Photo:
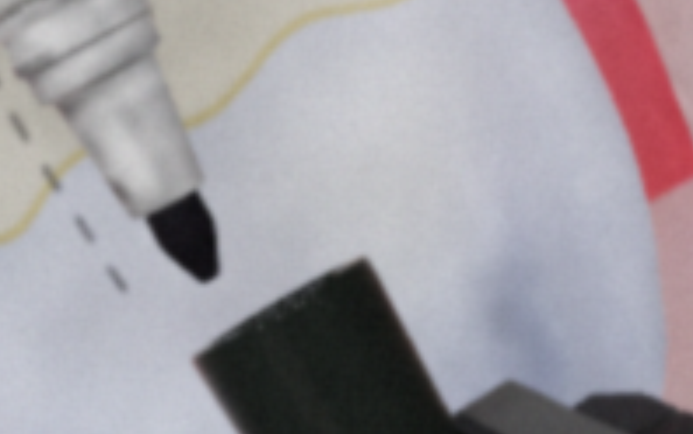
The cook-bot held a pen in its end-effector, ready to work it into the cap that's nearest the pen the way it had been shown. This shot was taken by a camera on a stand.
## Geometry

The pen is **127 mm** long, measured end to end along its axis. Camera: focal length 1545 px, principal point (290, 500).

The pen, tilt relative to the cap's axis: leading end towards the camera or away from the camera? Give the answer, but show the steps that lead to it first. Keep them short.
If it were straight, the pen would be seen about 90° from end-on
It's seen about 80° from end-on
Its rear end leans 90 - 80 = 10° towards the camera, so its leading end points away from the camera
=> away
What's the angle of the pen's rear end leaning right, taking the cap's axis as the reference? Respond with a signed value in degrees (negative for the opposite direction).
+2
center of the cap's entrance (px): (276, 305)
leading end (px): (211, 279)
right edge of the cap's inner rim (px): (345, 264)
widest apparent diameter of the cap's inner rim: 160 px
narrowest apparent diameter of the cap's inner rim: 6 px
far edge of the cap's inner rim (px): (274, 303)
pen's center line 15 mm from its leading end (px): (125, 119)
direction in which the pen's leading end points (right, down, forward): [0.45, 0.83, 0.31]
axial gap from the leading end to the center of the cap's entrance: 4.4 mm
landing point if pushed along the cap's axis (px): (237, 324)
